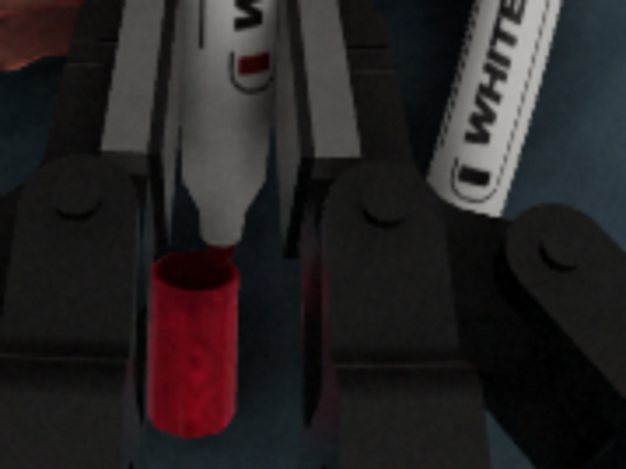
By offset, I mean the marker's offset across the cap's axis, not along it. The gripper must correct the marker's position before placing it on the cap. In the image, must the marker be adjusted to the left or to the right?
To the left
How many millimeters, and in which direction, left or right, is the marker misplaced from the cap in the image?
4.1 mm, right
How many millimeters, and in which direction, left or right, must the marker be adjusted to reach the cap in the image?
4.1 mm, left
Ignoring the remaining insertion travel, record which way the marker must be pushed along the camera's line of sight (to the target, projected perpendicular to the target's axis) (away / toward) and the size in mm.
Away, 3.2 mm
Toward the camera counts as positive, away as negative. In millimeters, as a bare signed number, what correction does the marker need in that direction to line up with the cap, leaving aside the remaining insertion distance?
-3.2
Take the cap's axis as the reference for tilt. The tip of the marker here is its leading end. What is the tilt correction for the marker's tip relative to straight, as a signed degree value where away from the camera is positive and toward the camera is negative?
-7°
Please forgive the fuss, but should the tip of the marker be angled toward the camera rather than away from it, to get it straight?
Yes
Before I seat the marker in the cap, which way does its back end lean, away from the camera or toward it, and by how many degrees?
Toward the camera, by 7 degrees.
